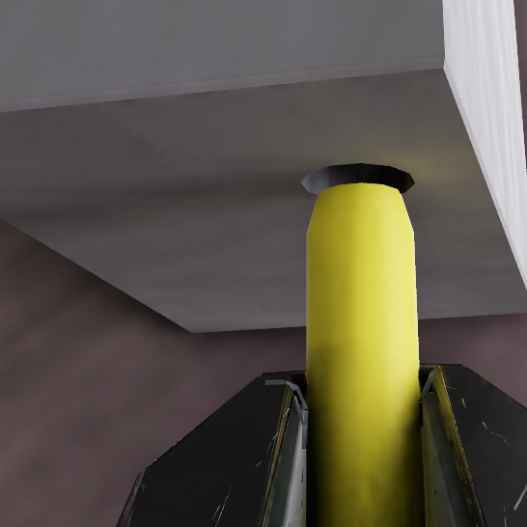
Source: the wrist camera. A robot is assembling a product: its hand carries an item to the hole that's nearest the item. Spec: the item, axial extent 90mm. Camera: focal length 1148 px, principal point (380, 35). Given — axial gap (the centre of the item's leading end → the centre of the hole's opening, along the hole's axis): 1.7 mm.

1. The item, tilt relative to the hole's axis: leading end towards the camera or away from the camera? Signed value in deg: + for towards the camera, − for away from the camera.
0.9

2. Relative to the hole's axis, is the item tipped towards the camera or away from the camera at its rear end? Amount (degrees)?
Away, 0.9 degrees

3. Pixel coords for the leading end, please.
(359, 196)

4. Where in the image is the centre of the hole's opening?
(358, 182)

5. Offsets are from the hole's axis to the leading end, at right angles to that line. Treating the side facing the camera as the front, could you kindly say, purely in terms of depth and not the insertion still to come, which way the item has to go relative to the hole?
Toward the back

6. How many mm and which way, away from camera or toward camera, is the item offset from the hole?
1.7 mm toward the camera.

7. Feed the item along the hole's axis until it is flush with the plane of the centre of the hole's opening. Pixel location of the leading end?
(359, 176)

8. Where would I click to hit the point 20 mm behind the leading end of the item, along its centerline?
(364, 464)
